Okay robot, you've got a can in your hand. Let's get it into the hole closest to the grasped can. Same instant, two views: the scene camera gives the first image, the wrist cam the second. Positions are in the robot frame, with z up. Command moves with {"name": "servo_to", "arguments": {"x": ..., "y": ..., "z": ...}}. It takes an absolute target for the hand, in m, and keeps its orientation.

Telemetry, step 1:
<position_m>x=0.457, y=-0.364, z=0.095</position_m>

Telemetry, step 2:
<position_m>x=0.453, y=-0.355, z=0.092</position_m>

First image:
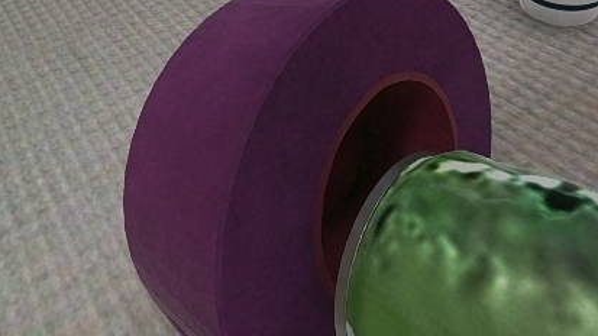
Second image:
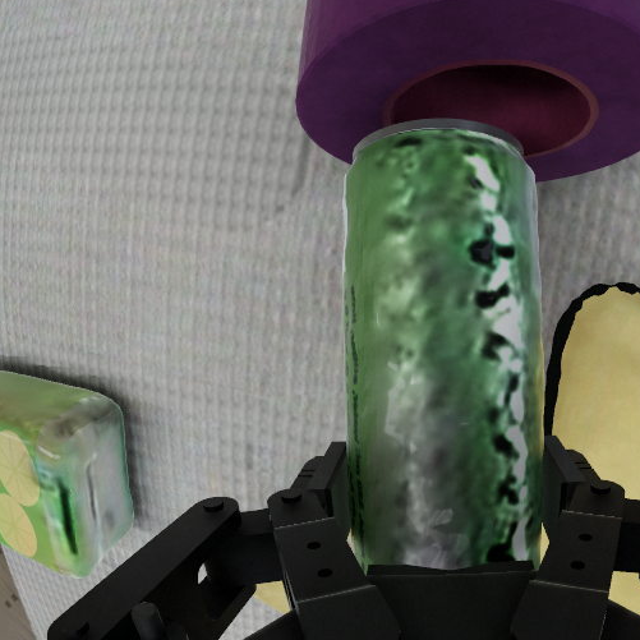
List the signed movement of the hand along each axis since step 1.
x=-0.004, y=0.009, z=-0.003
